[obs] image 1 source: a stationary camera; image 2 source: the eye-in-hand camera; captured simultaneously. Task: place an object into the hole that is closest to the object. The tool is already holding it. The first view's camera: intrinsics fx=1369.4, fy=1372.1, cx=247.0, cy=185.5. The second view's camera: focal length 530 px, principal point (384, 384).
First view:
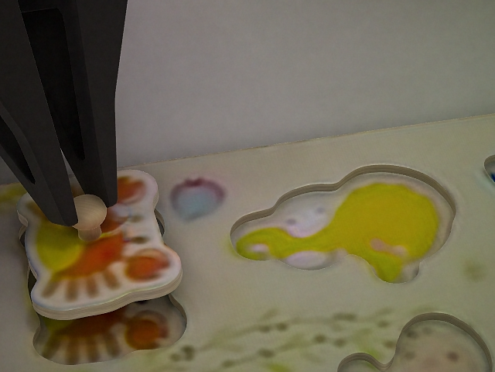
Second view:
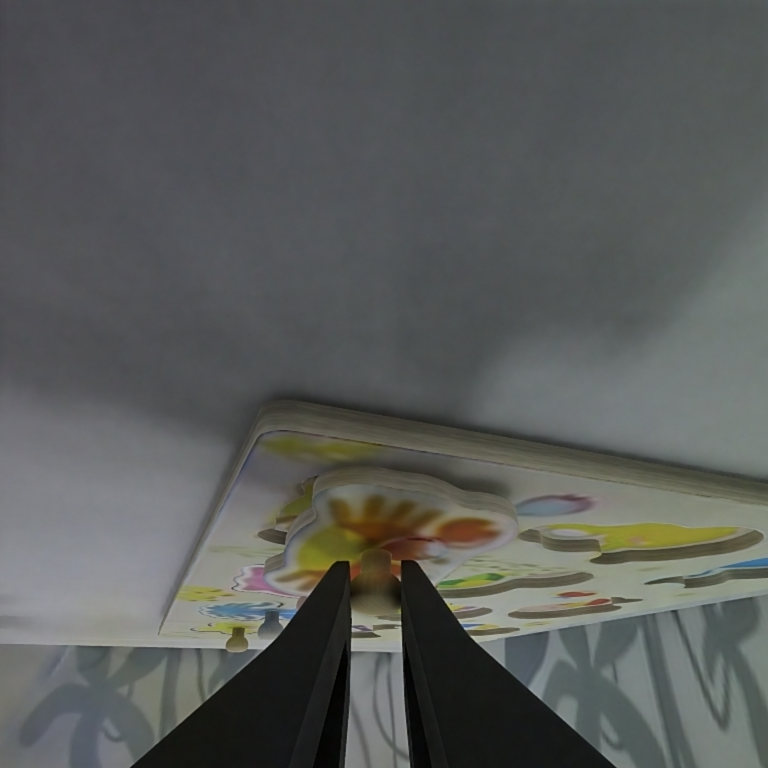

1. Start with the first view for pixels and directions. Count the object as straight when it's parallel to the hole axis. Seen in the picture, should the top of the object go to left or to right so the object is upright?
right
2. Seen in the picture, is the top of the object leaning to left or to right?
left
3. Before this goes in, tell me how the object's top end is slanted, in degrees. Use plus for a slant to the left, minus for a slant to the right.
+6°
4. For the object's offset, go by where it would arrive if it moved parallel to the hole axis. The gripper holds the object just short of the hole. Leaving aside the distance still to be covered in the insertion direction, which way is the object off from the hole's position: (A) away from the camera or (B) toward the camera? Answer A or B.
A
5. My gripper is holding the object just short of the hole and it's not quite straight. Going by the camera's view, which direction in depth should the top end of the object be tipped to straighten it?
Toward the camera
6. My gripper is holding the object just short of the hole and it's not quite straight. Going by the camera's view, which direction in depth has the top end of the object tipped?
Away from the camera
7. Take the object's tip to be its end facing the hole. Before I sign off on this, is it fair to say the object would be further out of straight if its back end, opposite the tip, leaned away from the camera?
Yes
